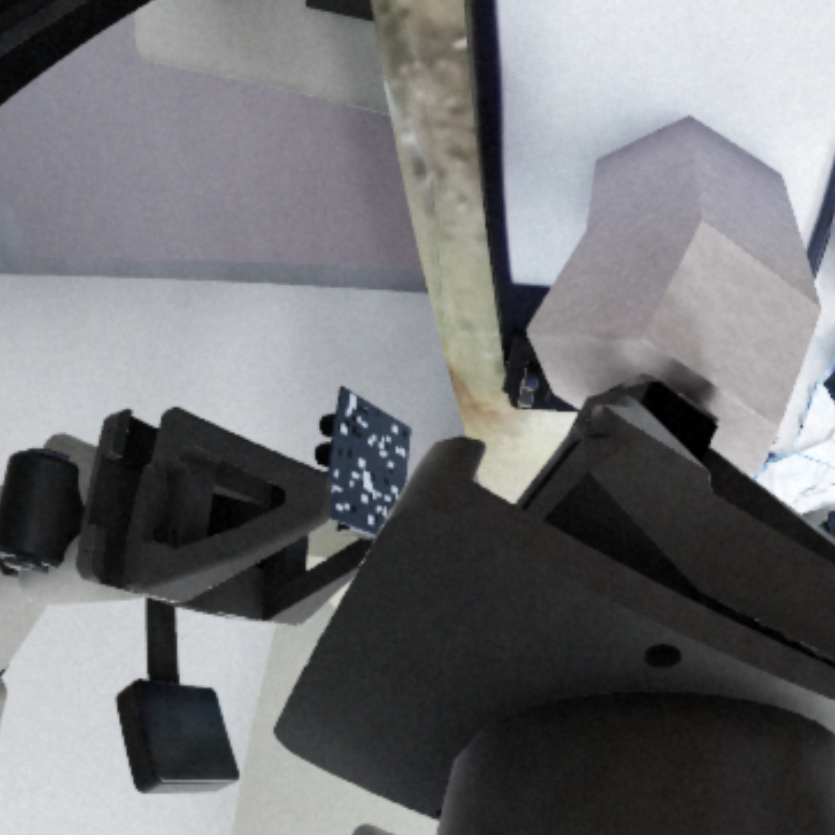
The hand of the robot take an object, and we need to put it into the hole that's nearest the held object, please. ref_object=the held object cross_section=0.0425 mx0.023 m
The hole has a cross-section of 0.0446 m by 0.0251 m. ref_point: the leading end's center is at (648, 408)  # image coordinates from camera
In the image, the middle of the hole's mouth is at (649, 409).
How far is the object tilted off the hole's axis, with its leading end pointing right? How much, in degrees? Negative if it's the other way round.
1
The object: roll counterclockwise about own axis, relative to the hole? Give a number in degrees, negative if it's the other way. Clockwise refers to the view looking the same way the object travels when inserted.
-7
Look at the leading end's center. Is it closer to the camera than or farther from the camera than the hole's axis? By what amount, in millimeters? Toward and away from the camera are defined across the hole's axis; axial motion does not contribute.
Closer, 3 mm
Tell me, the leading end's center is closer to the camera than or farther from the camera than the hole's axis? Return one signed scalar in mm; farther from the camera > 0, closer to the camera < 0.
-3
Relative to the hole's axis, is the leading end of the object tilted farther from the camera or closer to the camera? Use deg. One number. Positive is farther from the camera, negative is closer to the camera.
1
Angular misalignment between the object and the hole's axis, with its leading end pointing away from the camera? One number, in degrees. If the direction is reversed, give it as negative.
1
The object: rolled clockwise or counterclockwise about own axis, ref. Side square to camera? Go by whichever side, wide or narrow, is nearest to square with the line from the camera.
Clockwise
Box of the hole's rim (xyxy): [587, 371, 722, 438]
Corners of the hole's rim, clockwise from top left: (587, 400), (646, 371), (722, 420), (651, 438)
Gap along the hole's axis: 1 mm
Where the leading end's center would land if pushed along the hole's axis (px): (649, 406)
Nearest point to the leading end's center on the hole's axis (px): (648, 411)
